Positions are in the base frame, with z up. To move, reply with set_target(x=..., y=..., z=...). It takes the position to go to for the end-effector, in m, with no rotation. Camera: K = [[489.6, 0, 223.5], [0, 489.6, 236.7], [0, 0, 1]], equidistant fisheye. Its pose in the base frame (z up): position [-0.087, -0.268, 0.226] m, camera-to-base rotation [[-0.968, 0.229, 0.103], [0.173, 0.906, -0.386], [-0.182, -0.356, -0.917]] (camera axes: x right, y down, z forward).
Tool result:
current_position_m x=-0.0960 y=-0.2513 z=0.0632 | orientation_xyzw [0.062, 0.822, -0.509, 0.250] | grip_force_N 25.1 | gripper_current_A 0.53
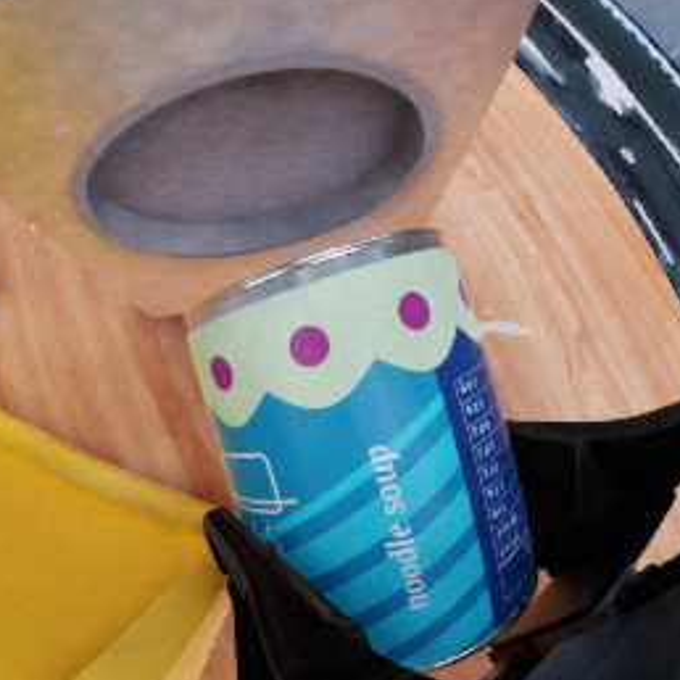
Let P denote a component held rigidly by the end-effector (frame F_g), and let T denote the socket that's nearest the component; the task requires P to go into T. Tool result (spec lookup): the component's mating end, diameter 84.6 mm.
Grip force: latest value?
25.1 N

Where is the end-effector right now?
x=-0.0960 y=-0.2513 z=0.0632

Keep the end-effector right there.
set_target(x=-0.0960, y=-0.2513, z=0.0632)
